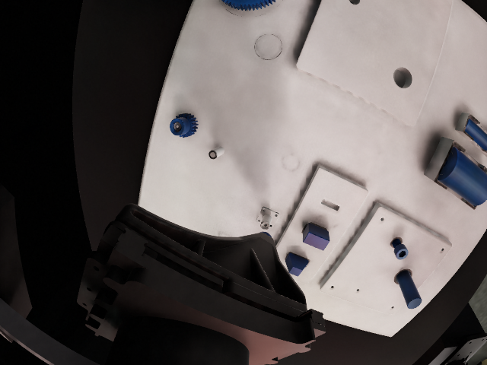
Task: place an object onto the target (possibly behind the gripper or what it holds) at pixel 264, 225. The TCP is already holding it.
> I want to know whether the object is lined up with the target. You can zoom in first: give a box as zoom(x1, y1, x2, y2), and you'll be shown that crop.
zoom(190, 170, 290, 270)
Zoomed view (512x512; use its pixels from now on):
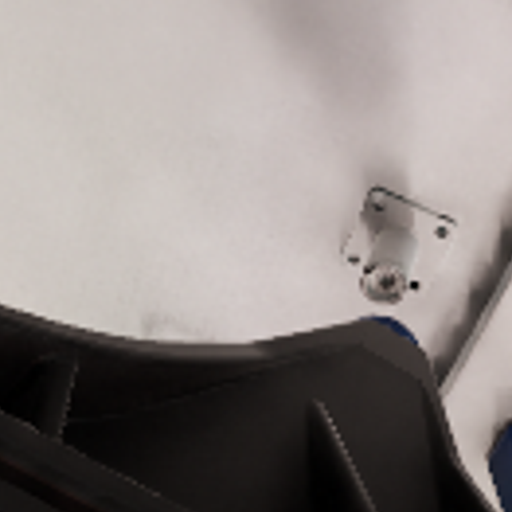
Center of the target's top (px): (383, 285)
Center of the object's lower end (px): (381, 354)
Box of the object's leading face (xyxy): [339, 313, 424, 394]
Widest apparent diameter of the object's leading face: 89 px
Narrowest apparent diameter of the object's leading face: 77 px
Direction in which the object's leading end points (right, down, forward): [0.40, -0.17, 0.90]
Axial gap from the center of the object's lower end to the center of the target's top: 17.8 mm
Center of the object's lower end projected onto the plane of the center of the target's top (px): (398, 300)

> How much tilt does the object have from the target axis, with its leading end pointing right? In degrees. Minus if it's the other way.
10.9

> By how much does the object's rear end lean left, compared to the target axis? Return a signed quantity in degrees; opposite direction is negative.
10.9

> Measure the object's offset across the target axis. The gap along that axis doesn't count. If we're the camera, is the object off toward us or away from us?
away from us

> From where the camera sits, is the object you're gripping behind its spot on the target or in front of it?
Behind
